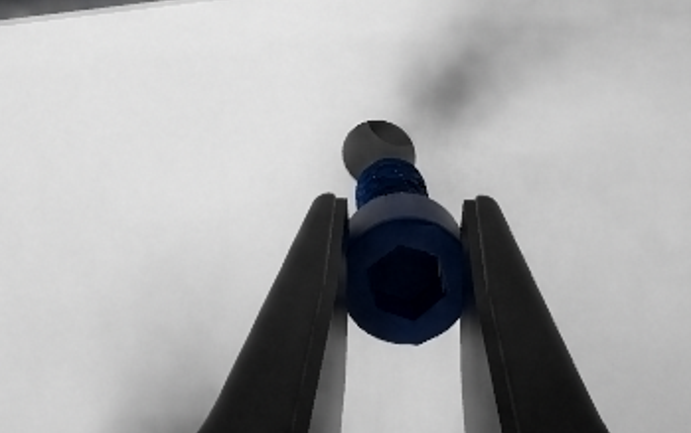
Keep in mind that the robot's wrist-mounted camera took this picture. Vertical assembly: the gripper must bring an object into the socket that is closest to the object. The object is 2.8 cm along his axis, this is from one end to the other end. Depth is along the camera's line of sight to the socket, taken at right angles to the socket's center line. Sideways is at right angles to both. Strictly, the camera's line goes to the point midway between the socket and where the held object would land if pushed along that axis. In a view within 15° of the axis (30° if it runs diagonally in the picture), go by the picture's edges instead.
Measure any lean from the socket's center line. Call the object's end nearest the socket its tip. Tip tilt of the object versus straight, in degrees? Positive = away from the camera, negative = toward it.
+12°
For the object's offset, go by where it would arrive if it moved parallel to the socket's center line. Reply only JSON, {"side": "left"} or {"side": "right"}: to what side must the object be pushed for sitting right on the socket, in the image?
{"side": "left"}
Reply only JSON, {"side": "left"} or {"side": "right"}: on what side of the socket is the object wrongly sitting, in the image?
{"side": "right"}
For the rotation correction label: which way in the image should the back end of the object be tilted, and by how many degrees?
Left, 10°
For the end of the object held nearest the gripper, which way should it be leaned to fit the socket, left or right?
left
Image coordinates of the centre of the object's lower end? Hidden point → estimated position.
(390, 190)
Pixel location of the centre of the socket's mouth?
(378, 155)
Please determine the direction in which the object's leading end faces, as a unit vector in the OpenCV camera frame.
[-0.03, -0.15, 0.99]
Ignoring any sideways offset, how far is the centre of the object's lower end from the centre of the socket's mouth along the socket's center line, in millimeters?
8.4 mm
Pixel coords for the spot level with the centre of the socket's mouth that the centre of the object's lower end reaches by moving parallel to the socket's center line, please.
(403, 162)
